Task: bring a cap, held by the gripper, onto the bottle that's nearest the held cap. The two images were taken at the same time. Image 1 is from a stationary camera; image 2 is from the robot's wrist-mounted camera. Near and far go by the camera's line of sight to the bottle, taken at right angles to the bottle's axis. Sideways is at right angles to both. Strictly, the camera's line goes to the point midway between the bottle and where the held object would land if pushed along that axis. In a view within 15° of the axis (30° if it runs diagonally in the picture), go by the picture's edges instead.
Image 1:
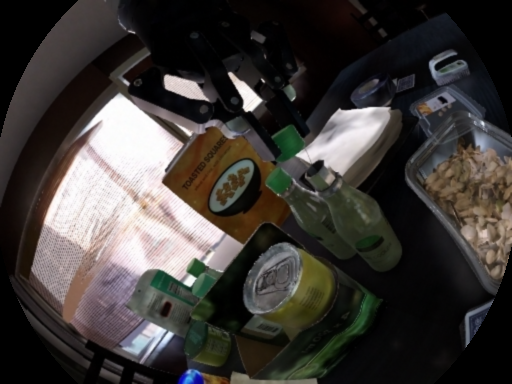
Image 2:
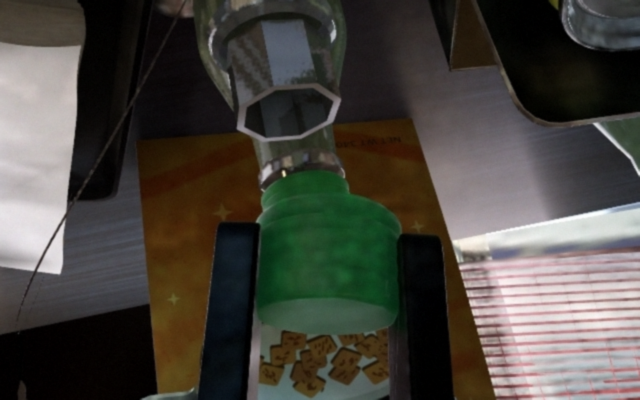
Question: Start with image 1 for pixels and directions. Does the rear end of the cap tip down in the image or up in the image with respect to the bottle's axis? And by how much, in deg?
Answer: up, 12°
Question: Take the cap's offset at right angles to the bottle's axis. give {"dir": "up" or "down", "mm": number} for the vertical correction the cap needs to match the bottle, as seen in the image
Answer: {"dir": "up", "mm": 4.2}
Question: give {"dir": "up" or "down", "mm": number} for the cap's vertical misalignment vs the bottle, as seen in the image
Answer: {"dir": "down", "mm": 4.2}
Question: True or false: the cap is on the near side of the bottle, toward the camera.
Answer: False
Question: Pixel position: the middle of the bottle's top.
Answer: [314, 168]
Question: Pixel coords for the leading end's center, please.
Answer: [291, 153]
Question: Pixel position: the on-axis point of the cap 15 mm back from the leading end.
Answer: [280, 136]
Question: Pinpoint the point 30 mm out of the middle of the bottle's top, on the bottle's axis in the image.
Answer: [287, 141]
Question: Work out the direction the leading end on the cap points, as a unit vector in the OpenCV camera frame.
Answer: [0.59, 0.76, 0.27]
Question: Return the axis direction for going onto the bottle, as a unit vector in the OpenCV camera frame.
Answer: [0.74, 0.61, 0.28]
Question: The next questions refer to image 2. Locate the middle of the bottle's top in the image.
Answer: [288, 114]
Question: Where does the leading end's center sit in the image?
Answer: [328, 219]
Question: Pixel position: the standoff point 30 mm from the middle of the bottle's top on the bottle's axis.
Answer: [319, 263]
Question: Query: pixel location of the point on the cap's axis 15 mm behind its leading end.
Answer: [326, 300]
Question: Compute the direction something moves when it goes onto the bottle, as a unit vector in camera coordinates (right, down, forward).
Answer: [-0.19, -0.90, 0.40]
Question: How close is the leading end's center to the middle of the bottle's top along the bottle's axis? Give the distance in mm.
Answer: 21.4 mm
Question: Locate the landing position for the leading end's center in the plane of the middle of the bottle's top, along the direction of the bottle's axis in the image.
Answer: [306, 118]
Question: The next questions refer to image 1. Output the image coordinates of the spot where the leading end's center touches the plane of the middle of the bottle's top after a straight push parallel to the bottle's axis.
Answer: [310, 172]
